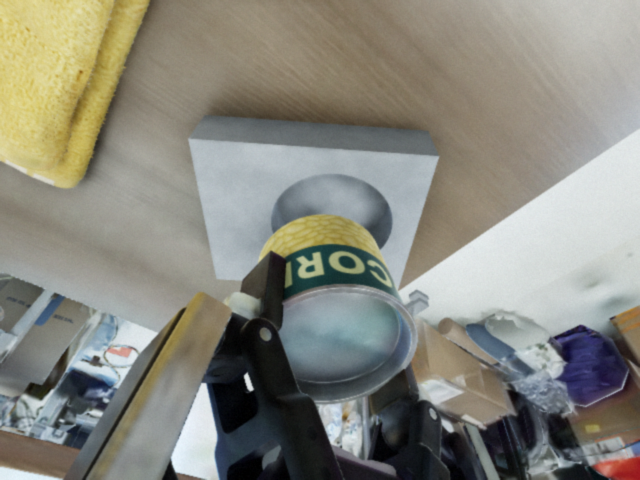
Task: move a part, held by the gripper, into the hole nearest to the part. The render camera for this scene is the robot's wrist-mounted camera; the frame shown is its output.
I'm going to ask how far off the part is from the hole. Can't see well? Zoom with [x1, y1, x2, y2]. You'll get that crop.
[140, 70, 440, 370]
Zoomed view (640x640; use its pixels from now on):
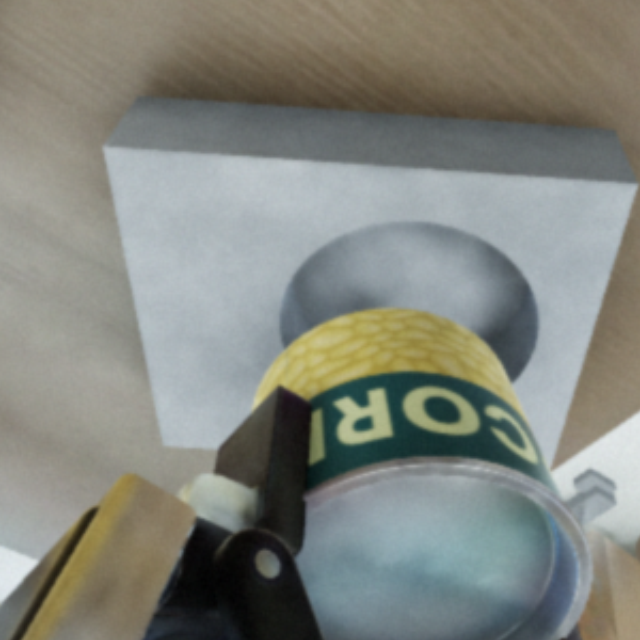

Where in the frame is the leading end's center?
(383, 423)

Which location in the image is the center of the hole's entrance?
(408, 333)

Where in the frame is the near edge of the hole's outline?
(413, 221)

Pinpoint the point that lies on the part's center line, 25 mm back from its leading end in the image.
(396, 491)

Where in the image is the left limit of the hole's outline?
(279, 328)

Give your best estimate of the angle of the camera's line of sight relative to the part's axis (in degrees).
36.7

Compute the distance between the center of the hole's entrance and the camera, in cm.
20.0 cm

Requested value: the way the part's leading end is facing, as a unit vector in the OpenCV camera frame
[-0.11, -0.52, 0.85]

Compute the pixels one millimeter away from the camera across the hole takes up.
2.9

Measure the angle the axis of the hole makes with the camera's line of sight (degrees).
39.5

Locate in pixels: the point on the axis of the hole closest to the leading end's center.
(406, 401)

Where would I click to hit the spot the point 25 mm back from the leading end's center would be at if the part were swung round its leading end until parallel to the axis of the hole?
(379, 505)

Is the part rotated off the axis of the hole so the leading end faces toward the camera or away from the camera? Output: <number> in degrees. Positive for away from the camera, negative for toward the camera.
10.1

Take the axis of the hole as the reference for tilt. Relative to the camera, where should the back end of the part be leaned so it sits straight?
Away from the camera

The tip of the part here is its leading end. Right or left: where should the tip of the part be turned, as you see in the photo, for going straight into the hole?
right

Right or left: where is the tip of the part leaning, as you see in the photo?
left

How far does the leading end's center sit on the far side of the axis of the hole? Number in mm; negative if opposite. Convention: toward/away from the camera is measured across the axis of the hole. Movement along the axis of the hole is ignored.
7.8

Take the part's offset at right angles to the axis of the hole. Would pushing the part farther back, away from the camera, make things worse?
Yes
